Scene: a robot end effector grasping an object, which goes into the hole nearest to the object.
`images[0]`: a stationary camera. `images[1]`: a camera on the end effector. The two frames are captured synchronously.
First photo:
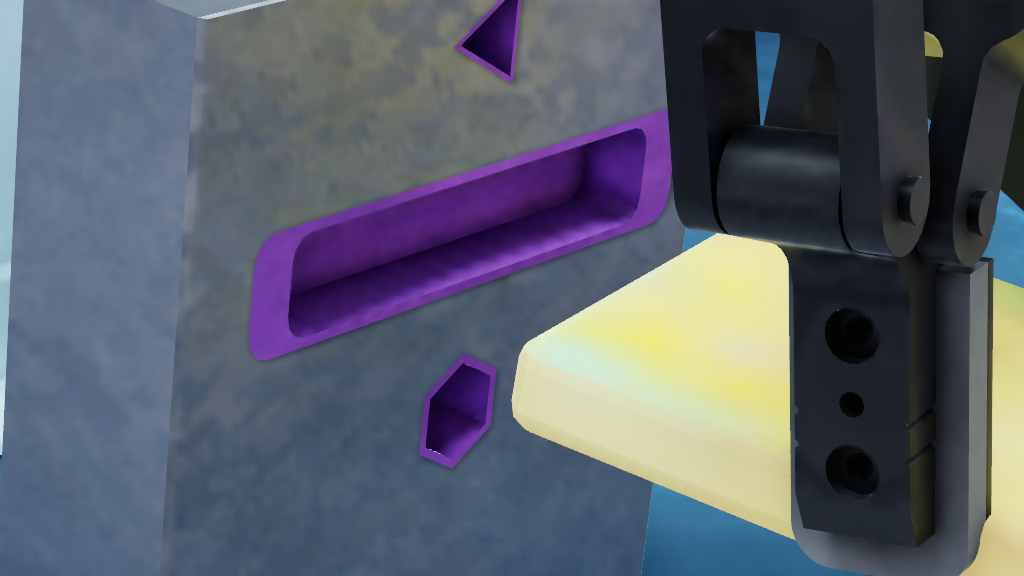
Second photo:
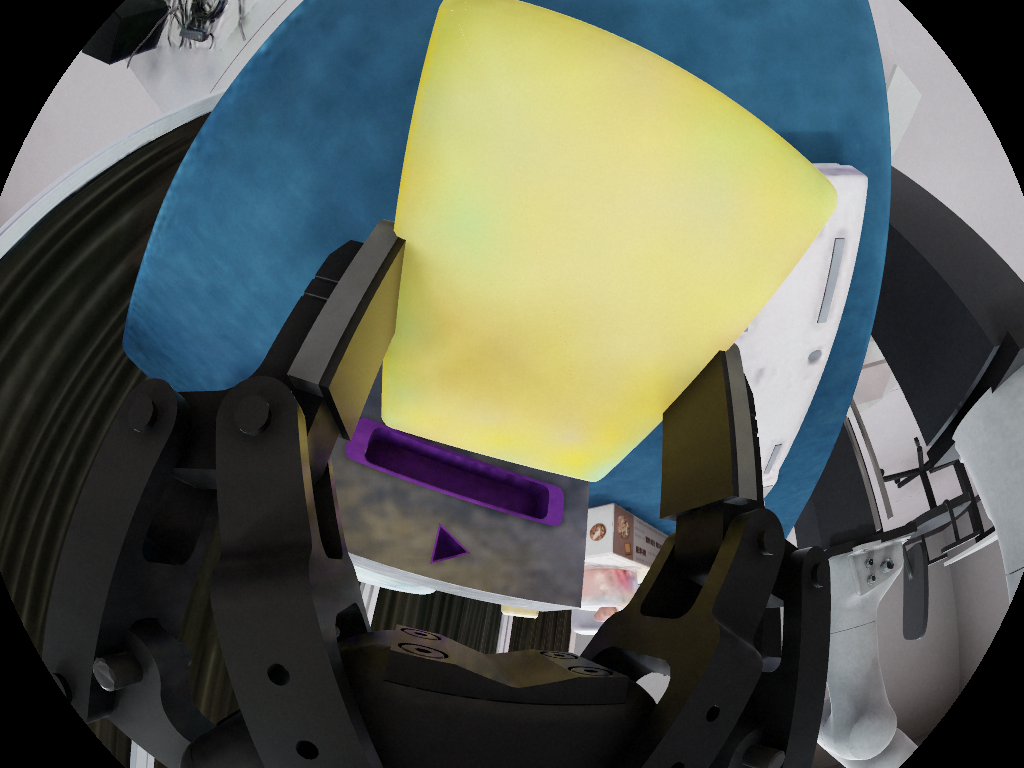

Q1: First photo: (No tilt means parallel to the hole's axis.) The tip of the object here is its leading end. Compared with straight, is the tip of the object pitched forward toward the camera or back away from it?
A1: The tip is pitched forward toward the camera.
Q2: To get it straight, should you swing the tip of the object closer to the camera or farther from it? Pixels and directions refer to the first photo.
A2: farther
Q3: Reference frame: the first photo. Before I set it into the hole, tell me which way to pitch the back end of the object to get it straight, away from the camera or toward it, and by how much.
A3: Toward the camera by 9°
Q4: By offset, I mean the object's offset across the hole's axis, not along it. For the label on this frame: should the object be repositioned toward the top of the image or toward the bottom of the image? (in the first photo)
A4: Top
